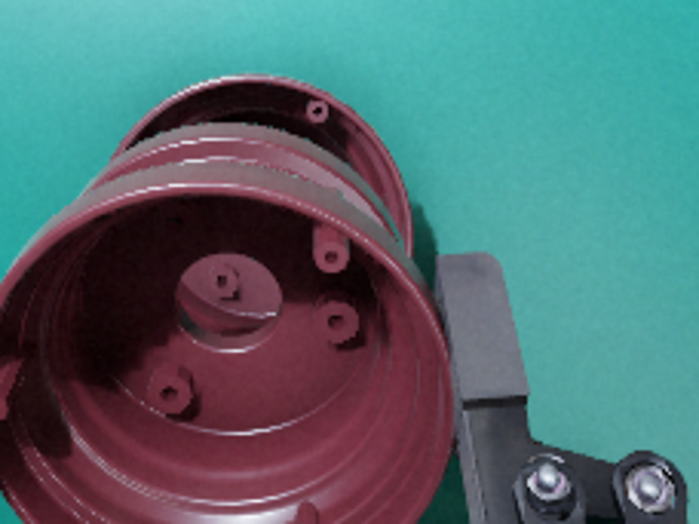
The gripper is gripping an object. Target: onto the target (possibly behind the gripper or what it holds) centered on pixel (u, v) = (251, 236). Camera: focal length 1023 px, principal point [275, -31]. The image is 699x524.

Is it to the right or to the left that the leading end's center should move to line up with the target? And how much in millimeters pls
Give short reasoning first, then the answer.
Leading end at [230, 289], target at [251, 236]
Gap along the axis ≈ 37.1 mm
Pushed straight on, it lands at [247, 235]
Its miss has a component of 3.2 px to the left
Scale that way ≈ 5.43 px/mm
Offset = 3.2 / 5.43 = 0.6 mm
Answer: 0.6 mm right

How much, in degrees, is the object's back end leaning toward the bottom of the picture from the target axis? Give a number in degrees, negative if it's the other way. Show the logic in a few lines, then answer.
Leading end at [230, 289]
30 mm back along its center line: [209, 423]
If it were straight, that would be at [208, 357]
The difference has a component of 69.5 px toward the bottom of the picture
At about 8.57 px/mm, that's 69.5 / 8.57 = 8.1 mm
Its back end leans asin(8.1 / 30) = 16° that way, so its leading end points toward the top of the picture
Answer: 16

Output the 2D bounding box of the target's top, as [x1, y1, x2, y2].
[89, 73, 414, 402]

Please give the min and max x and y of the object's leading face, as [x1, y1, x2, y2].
[54, 121, 410, 444]

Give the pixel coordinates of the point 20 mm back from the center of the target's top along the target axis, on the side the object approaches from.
[243, 262]

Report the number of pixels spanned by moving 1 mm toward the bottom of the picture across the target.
5.5

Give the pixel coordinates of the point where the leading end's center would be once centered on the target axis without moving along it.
[234, 290]

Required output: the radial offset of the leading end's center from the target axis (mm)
0.6
